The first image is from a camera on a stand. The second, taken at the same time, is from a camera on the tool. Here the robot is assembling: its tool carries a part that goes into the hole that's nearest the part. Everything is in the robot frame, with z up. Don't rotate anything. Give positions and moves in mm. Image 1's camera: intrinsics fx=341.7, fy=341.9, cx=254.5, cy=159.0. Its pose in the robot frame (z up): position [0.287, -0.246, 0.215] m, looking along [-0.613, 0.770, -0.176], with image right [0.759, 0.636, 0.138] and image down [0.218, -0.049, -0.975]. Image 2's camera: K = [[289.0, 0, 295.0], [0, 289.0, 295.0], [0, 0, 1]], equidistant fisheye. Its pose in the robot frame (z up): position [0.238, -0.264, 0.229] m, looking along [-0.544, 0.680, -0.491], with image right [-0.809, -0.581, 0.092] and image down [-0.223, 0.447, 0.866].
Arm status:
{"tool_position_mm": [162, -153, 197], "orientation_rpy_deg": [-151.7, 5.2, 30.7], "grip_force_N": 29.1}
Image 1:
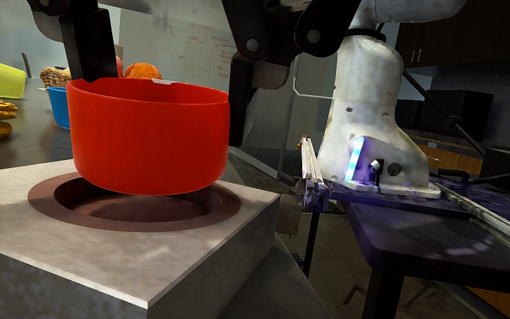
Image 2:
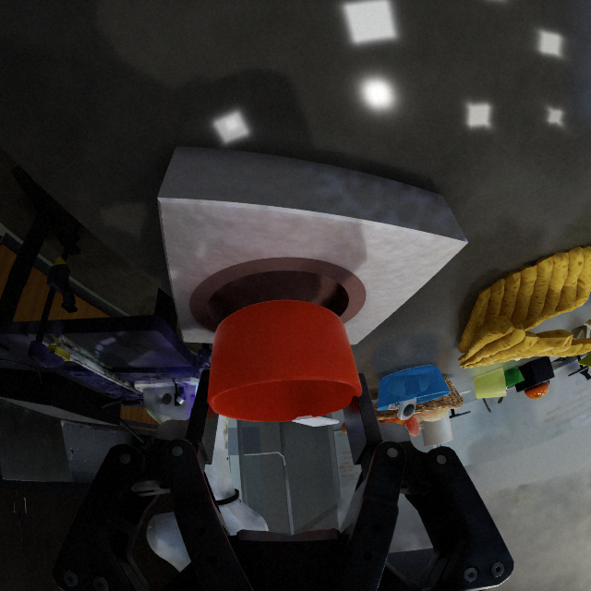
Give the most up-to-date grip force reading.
29.1 N
